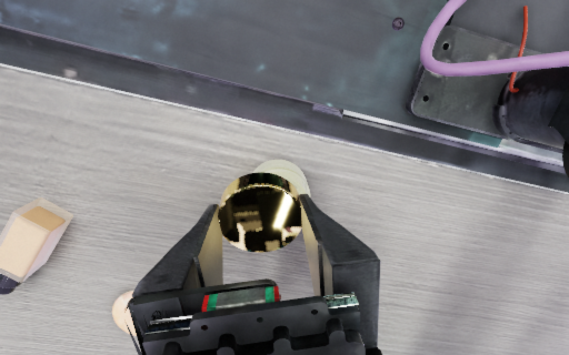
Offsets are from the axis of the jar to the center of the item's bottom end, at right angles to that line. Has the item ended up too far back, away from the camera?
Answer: No
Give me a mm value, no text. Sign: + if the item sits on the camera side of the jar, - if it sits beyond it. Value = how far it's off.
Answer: 11.5
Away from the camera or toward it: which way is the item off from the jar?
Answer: toward
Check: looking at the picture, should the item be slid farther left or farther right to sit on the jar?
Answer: Farther right
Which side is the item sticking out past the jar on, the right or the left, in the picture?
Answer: left
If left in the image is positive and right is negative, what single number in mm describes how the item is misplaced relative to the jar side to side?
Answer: +13.2 mm
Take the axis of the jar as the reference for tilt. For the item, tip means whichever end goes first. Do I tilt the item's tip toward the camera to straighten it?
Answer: No.
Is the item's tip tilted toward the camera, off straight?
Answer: Yes.
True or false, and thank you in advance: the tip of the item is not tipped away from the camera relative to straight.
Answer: True
